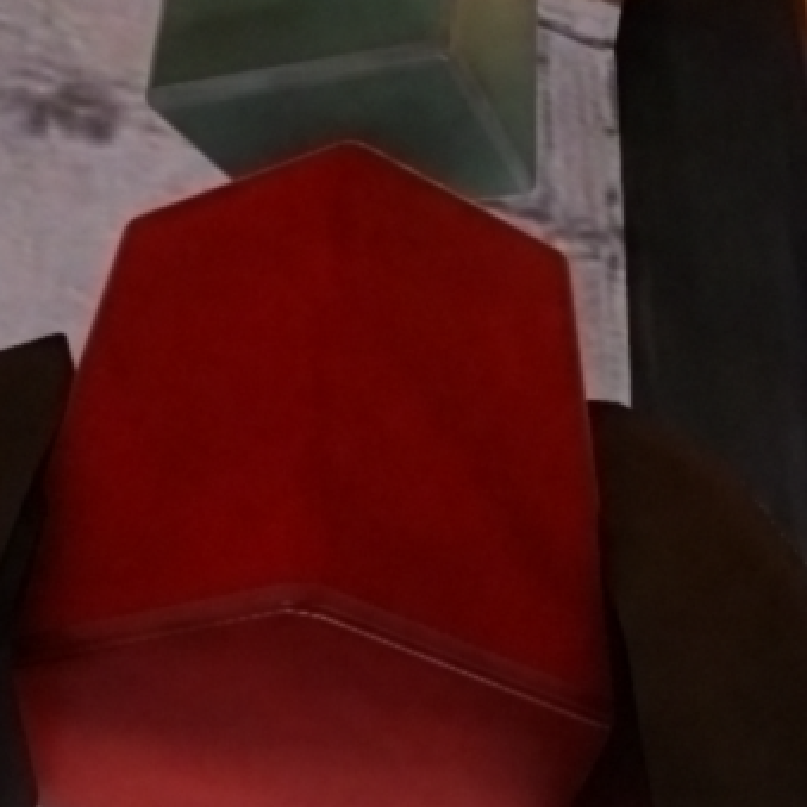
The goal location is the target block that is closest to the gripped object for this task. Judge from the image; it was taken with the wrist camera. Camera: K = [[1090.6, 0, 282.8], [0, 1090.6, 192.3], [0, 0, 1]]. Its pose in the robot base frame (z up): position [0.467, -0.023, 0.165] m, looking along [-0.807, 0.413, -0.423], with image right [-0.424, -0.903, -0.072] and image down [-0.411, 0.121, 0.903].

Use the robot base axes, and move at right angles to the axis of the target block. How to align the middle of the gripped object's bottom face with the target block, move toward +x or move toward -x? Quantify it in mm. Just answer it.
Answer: +x, 1.5 mm

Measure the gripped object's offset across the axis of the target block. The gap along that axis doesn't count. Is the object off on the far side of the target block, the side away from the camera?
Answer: Yes

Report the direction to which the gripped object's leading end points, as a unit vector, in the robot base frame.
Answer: [-0.38, 0.16, -0.91]

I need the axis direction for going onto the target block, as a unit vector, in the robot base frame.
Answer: [0.00, 0.00, -1.00]

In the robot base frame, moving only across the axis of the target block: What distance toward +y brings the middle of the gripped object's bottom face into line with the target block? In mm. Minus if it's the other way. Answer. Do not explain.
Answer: -0.9

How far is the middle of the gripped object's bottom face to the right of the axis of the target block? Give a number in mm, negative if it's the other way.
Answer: -0.2

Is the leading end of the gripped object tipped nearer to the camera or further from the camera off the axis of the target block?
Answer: Further

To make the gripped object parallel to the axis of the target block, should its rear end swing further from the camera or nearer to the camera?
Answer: Further
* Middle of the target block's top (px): (349, 156)
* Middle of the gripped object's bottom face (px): (339, 319)
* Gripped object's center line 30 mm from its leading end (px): (320, 635)
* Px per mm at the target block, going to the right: 10.5
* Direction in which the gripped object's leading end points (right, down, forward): [0.08, -0.65, 0.76]
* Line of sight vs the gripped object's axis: 47°
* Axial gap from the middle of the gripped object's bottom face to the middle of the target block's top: 15.9 mm
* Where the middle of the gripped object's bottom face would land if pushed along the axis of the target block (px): (347, 164)
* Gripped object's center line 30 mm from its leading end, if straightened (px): (319, 680)
